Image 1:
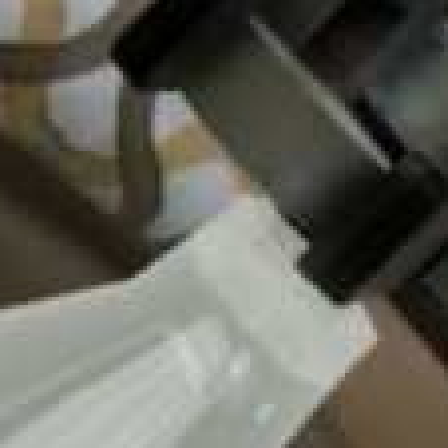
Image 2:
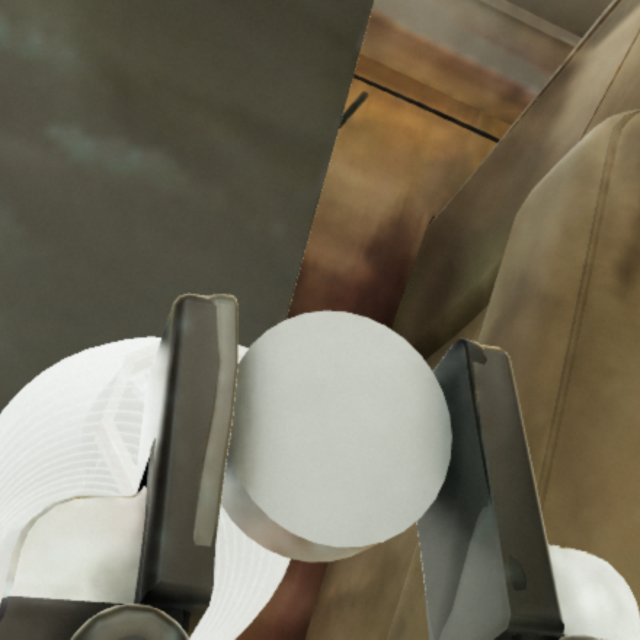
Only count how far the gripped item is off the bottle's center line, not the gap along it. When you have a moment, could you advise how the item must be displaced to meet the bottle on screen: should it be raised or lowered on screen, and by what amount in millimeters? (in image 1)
Lowered, 15 mm
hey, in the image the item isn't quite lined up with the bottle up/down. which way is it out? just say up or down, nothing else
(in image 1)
up
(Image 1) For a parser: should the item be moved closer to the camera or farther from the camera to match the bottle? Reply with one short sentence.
It should be moved closer to the camera.
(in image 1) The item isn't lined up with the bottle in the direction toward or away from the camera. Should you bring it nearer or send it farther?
Nearer
